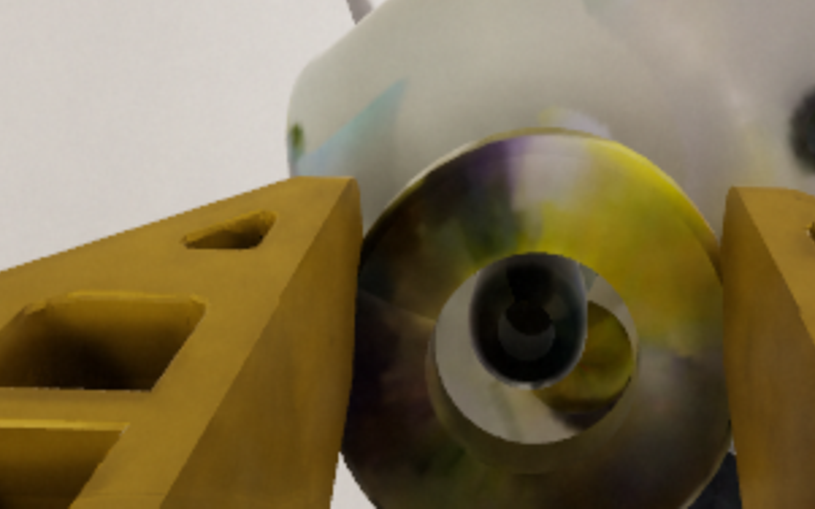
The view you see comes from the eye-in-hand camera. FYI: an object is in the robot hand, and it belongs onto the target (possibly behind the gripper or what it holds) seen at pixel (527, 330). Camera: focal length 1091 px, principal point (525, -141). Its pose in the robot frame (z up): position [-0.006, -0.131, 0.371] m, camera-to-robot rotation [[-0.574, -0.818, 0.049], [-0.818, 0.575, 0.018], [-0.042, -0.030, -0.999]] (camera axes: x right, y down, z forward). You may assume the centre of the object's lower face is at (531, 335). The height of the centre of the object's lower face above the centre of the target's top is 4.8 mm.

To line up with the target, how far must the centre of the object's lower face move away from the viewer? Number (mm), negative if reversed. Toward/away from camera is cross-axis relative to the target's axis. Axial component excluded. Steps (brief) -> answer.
Leading end at (531, 335), target at (527, 330)
Gap along the axis ≈ 4.8 mm
Pushed straight on, it lands at (533, 314)
Its miss has a component of 17.4 px toward the viewer
Scale that way ≈ 10.95 px/mm
Offset = 17.4 / 10.95 = 1.6 mm
Answer: 1.6
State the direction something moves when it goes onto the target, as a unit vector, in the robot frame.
[0.00, 0.00, -1.00]
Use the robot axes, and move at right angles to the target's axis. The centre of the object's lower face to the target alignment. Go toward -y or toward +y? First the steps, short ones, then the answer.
Move to the right ≈ -0.4 mm, along [-0.65, -0.76, 0.00]
Move away from the viewer ≈ 1.6 mm, along [-0.76, 0.65, 0.00]
y: -0.4 × -0.76 + 1.6 × 0.65 = 1.3 mm
Answer: +y
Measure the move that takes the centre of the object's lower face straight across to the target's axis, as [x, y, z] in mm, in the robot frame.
[-1.0, 1.3, 0.0]
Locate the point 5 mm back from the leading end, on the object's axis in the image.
(530, 359)
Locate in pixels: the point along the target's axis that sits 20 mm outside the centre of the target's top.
(516, 439)
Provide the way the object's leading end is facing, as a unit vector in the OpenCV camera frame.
[0.03, 0.04, 1.00]
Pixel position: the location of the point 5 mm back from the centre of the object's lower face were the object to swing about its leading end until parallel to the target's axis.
(529, 359)
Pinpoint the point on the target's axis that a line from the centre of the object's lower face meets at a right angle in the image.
(525, 353)
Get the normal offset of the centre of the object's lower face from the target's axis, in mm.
1.6
